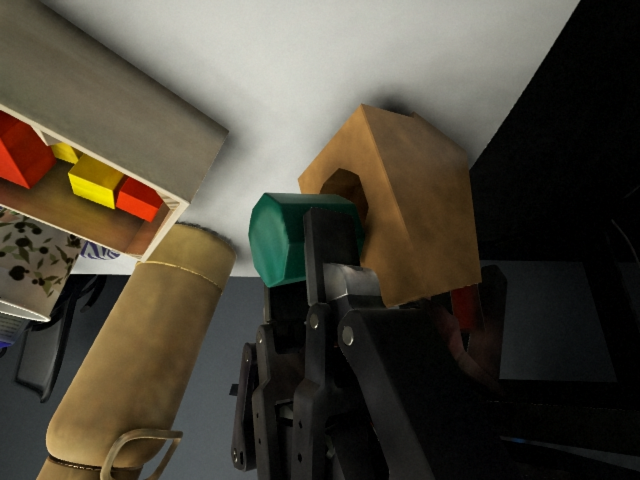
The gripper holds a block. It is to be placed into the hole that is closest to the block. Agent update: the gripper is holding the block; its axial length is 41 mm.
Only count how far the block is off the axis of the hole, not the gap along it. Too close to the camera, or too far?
Too close.
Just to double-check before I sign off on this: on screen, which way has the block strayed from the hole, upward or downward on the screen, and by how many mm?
Downward, 13.6 mm
